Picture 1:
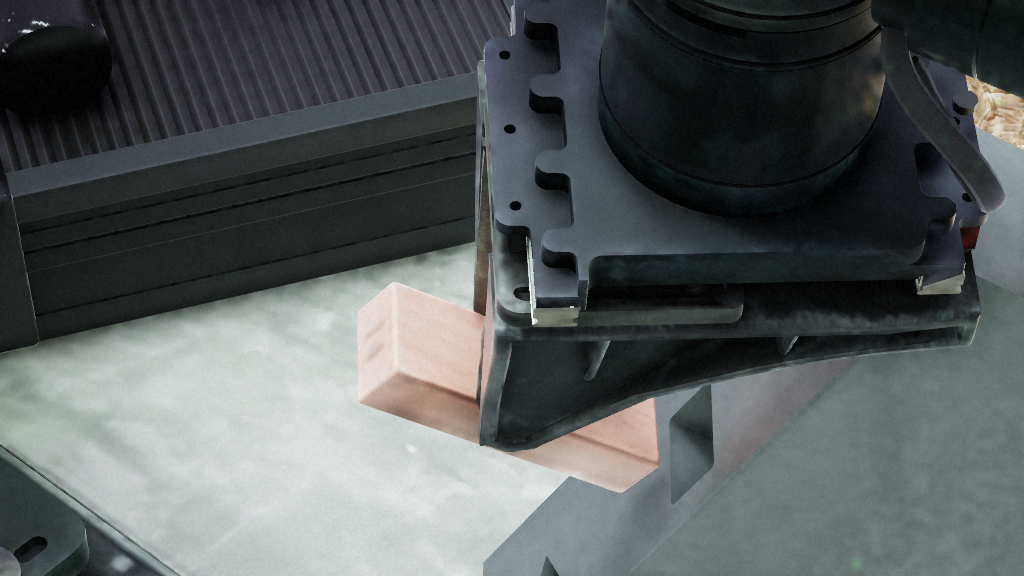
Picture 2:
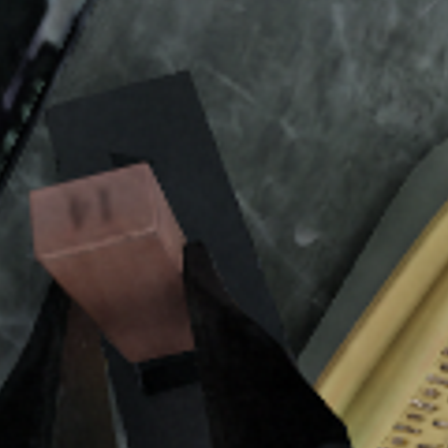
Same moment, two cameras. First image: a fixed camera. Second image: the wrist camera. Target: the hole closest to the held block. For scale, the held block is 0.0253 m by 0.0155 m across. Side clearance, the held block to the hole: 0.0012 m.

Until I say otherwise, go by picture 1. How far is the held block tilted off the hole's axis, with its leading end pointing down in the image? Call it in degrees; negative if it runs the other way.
-3
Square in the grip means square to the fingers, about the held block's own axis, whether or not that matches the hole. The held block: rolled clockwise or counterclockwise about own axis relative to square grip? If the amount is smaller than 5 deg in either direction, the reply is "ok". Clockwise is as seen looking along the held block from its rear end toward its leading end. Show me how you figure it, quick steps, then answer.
Across its leading end, its midline runs from (634, 391) to (641, 481)
Square in the fingers, that would run from (634, 391) to (642, 480)
So it's rolled about 2° clockwise
So: ok
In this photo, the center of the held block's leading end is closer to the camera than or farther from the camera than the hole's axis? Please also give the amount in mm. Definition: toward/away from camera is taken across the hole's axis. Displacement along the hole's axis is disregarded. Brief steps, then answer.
Picture 1: leading end at (638, 435), hole at (691, 442)
Picture 2: leading end at (170, 327), hole at (184, 354)
Let g be the gap along the axis, d the offset away from picture 1's camera, and s the offset downward in picture 1
s ≈ 3.7 mm
In picture 1 it looks 12.2 mm out along the axis: 0.9 g + 0.44 d = 12.2
In picture 2 it looks -2.1 mm across the axis (right is positive): 0.66 d - 0.75 s = -2.1
Solving: g = 13.1 mm, d = 1.0 mm
So: farther, 1.0 mm
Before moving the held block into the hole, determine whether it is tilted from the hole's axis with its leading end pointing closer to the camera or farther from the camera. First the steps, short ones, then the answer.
If it were straight, the held block would be seen about 65° from end-on
It's seen about 57° from end-on
Its rear end leans 65 - 57 = 8° closer to the camera, so its leading end points farther from the camera
So: farther
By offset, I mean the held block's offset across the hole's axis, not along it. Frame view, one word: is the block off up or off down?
down
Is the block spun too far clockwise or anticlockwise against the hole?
clockwise
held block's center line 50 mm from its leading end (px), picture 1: (466, 374)
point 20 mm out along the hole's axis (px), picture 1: (621, 411)
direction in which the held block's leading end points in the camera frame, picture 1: [0.81, 0.31, 0.50]
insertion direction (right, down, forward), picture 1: [0.85, 0.38, 0.37]
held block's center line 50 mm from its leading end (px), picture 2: (123, 258)
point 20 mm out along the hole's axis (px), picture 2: (178, 326)
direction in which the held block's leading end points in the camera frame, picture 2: [0.22, 0.54, 0.81]
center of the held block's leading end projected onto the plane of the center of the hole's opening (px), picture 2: (174, 346)
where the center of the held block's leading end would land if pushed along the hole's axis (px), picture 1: (683, 455)
